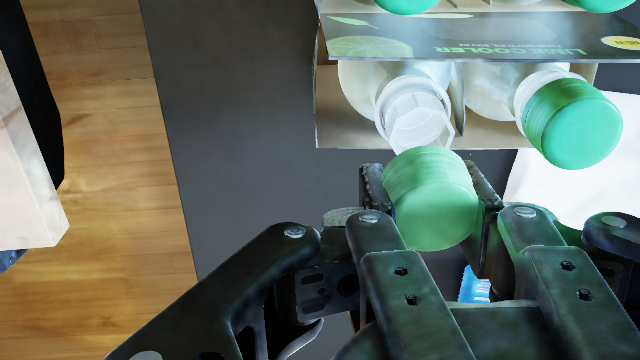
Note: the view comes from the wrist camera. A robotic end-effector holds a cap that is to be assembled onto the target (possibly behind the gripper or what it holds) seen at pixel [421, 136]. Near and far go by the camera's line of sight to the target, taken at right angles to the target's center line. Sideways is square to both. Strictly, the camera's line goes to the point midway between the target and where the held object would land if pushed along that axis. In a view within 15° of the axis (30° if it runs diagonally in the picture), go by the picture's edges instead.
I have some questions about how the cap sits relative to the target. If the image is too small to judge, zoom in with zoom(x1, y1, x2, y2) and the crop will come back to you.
zoom(330, 80, 500, 250)
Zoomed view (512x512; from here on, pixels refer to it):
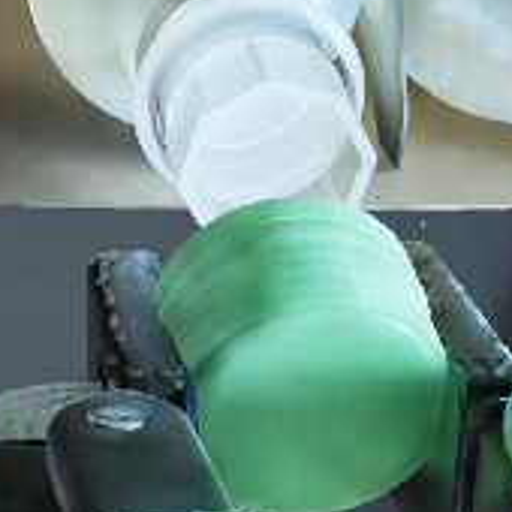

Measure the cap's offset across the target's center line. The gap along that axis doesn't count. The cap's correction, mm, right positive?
4.3 mm
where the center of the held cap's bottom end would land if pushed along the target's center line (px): (257, 237)

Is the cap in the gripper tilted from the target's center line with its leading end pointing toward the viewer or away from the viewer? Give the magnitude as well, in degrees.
toward, 6 deg

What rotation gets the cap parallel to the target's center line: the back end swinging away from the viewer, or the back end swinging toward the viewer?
toward
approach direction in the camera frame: [0.00, -0.49, 0.87]
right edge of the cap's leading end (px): (410, 263)
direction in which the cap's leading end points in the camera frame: [-0.01, -0.58, 0.81]

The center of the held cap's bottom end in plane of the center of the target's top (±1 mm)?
no
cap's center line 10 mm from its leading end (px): (299, 369)
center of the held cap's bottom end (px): (281, 307)
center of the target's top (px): (276, 171)
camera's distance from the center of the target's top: 17.0 cm

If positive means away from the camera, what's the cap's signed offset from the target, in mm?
+6.5 mm

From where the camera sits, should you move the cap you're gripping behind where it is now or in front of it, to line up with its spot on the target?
In front
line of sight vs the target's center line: 27 deg
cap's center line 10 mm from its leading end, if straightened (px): (300, 360)
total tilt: 6 deg
